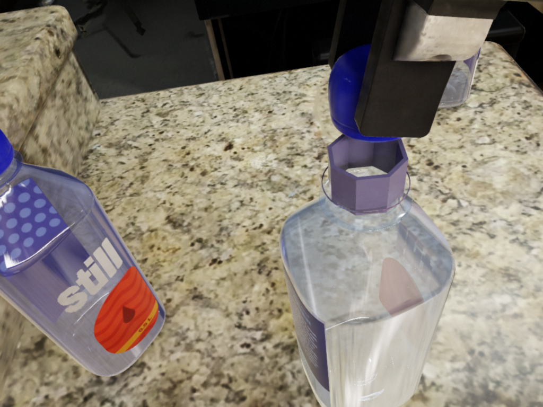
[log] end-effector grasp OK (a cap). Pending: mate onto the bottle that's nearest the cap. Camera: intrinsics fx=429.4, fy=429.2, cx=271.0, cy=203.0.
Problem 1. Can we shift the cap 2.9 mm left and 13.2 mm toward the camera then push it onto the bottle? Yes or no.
No. Swing the cap's top 3° toward the camera, pivoting on its lower end. Then make that move, and slide it straight on.
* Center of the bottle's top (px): [366, 152]
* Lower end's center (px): [377, 116]
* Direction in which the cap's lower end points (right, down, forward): [0.15, 0.71, 0.68]
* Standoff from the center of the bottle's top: 4.6 mm
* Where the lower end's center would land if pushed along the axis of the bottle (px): [376, 127]
